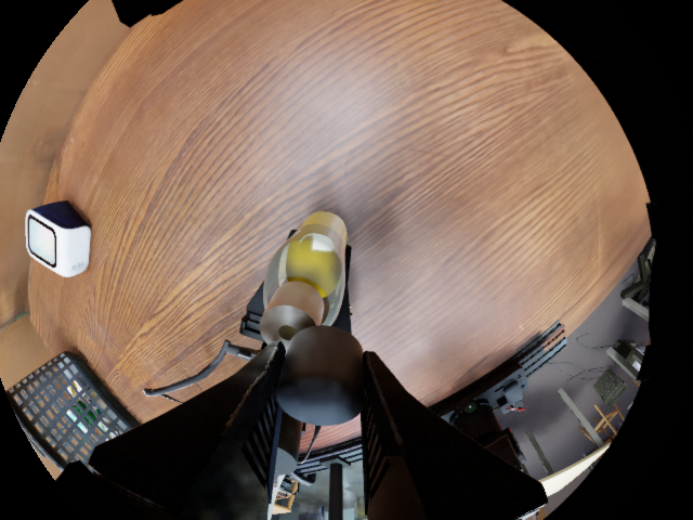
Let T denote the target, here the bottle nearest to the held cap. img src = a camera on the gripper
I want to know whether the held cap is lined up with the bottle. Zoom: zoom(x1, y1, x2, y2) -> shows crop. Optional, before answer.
zoom(240, 290, 450, 500)
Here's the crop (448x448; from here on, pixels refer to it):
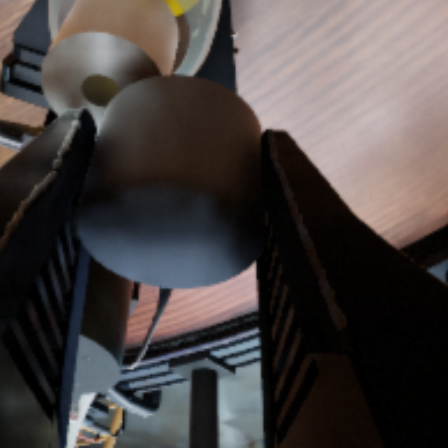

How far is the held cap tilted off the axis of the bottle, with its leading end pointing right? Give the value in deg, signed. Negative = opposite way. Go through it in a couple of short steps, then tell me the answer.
Leading end at (181, 139)
20 mm back along its center line: (172, 215)
If it were straight, that would be at (172, 212)
The difference has a component of 0.7 px right
At about 5.91 px/mm, that's 0.7 / 5.91 = 0.1 mm
Its rear end leans asin(0.1 / 20) = 0° that way
Answer: 0

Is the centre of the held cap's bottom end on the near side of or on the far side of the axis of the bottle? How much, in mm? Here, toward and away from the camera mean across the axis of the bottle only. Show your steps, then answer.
Leading end at (181, 139), bottle at (100, 91)
Gap along the axis ≈ 4.4 mm
Pushed straight on, it lands at (182, 126)
Its miss has a component of 14.1 px to the far side
Scale that way ≈ 3.84 px/mm
Offset = 14.1 / 3.84 = 3.7 mm
Answer: far side, 3.7 mm

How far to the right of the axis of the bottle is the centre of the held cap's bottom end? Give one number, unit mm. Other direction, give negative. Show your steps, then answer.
Leading end at (181, 139), bottle at (100, 91)
Gap along the axis ≈ 4.4 mm
Pushed straight on, it lands at (182, 126)
Its miss has a component of 88.2 px right
Scale that way ≈ 4.94 px/mm
Offset = 88.2 / 4.94 = 17.9 mm
Answer: 17.9
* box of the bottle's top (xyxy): [39, 34, 164, 141]
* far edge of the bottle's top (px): (92, 138)
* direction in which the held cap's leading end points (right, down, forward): [0.01, -0.35, 0.94]
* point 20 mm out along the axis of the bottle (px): (77, 155)
